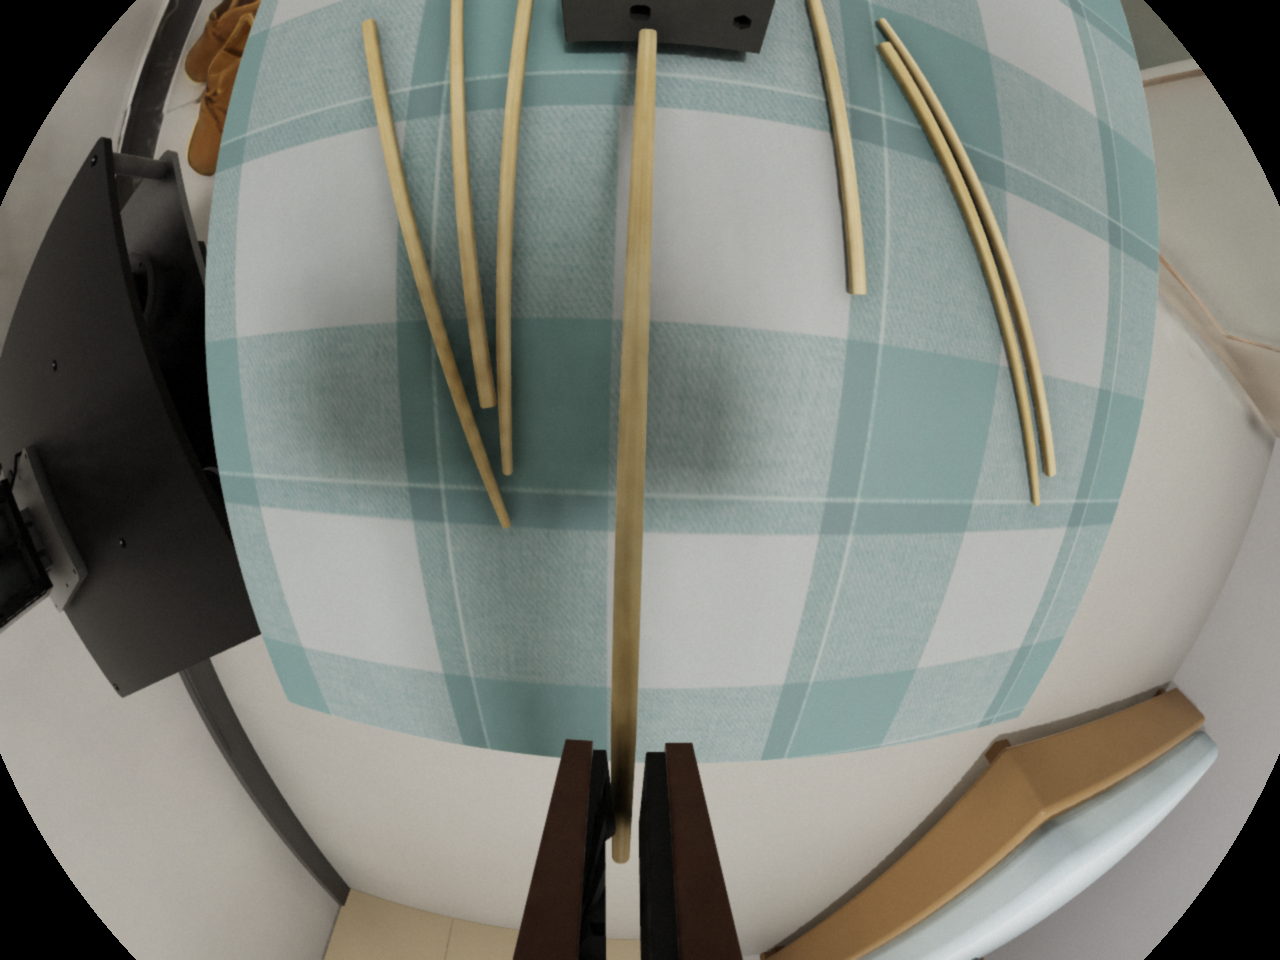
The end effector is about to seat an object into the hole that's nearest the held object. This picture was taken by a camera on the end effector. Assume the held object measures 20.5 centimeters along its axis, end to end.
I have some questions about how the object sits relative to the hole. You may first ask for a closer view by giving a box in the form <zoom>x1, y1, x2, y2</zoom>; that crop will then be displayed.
<zoom>600, 0, 700, 100</zoom>
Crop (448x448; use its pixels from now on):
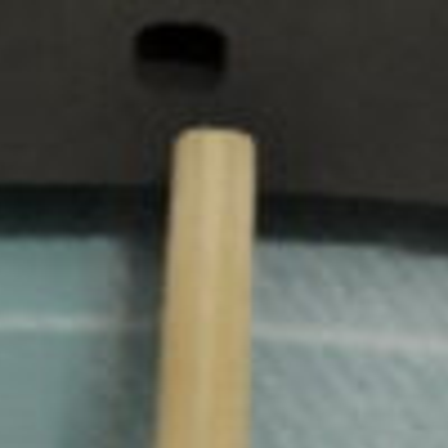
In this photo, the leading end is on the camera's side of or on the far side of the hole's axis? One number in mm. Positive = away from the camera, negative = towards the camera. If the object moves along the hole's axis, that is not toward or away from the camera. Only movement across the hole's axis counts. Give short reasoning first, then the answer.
Leading end at x=213, y=155, hole at x=180, y=57
Gap along the axis ≈ 5.3 mm
Pushed straight in, it lands at x=215, y=118
Its miss has a component of 58.7 px away from the camera
Scale that way ≈ 11.21 px/mm
Offset = 58.7 / 11.21 = 5.2 mm
Answer: 5.2
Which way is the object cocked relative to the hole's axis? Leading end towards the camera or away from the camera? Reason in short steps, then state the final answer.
Leading end at x=213, y=155
30 mm back along its center line: x=203, y=395
If it were straight, that would be at x=202, y=412
The difference has a component of 16.3 px towards the camera
At about 12.15 px/mm, that's 16.3 / 12.15 = 1.3 mm
Its rear end leans asin(1.3 / 30) = 2° that way, so its leading end points away from the camera
Answer: Away
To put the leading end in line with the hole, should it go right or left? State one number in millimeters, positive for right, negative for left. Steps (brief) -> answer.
Leading end at x=213, y=155, hole at x=180, y=57
Gap along the axis ≈ 5.3 mm
Pushed straight in, it lands at x=215, y=118
Its miss has a component of 38.5 px right
Scale that way ≈ 15.35 px/mm
Offset = 38.5 / 15.35 = 2.5 mm
Answer: -2.5
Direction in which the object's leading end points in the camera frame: [0.03, -0.99, 0.11]
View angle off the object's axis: 30°
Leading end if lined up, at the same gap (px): x=178, y=94
